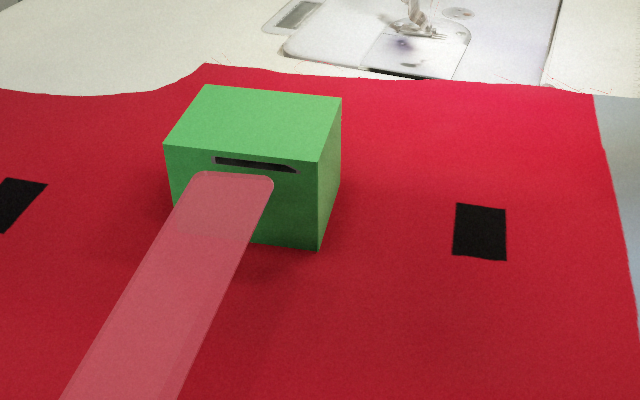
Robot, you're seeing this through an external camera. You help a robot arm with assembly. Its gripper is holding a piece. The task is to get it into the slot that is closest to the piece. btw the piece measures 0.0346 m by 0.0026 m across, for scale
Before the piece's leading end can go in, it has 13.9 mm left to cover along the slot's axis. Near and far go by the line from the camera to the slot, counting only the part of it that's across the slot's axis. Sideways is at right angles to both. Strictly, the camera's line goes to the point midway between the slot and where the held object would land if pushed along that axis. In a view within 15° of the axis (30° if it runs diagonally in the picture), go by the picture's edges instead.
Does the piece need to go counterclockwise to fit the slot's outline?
No
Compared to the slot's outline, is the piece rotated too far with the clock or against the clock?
against
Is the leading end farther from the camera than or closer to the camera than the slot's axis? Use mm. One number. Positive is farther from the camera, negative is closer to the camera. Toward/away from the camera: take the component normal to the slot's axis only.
-1.7
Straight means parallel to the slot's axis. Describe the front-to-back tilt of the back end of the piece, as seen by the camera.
Leaning away from the camera
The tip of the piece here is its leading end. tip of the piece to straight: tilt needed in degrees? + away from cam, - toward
+6°
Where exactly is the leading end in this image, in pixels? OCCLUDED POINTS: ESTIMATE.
(236, 175)
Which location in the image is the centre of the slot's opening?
(255, 164)
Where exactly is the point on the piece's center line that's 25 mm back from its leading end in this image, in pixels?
(213, 217)
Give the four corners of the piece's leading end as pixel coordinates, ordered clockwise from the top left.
(199, 170), (271, 175), (272, 180), (200, 175)
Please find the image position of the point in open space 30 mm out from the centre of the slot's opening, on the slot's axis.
(233, 208)
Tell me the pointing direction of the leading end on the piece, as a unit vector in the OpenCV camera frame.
[0.25, -0.67, 0.70]
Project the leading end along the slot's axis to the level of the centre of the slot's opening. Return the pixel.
(246, 156)
